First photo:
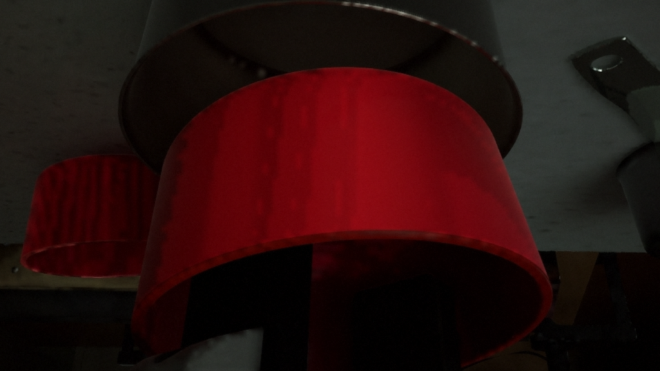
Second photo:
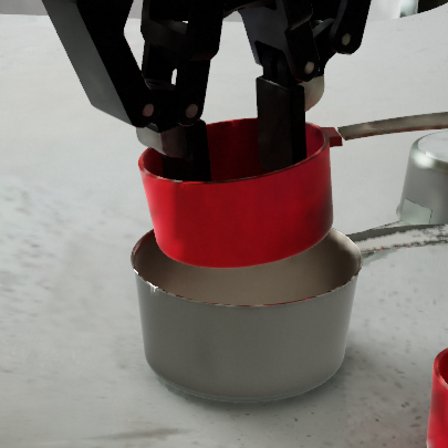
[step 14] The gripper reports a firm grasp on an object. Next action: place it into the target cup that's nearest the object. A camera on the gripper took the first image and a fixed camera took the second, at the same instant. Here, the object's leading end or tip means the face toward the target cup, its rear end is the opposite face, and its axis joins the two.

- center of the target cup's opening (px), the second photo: [246, 256]
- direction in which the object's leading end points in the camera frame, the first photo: [-0.07, -0.83, 0.56]

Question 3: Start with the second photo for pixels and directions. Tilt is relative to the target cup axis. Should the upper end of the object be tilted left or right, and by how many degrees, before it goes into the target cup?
Right, 8 degrees
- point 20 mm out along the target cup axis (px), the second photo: [247, 208]
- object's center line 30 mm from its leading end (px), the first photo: [341, 303]

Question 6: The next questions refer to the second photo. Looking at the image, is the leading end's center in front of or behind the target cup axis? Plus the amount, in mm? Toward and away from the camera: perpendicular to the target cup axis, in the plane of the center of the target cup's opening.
behind, 1.0 mm

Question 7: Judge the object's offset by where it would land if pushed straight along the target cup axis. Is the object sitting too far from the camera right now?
Yes
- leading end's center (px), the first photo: [329, 172]

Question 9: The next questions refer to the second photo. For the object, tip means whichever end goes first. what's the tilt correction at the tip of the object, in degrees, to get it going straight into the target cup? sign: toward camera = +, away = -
-4°

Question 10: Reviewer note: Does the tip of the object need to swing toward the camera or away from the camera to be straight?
The tip needs to swing 4° away from the camera.
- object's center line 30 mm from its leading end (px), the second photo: [236, 163]
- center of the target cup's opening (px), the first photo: [325, 142]
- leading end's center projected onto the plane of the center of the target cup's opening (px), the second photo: [245, 254]

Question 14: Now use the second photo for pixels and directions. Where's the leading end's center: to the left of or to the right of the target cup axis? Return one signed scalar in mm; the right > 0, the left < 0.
-0.3
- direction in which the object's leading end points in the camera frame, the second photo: [0.15, 0.91, 0.39]
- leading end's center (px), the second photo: [245, 237]
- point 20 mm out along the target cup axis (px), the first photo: [325, 226]
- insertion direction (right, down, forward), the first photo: [0.00, -0.90, 0.44]
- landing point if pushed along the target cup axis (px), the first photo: [329, 141]
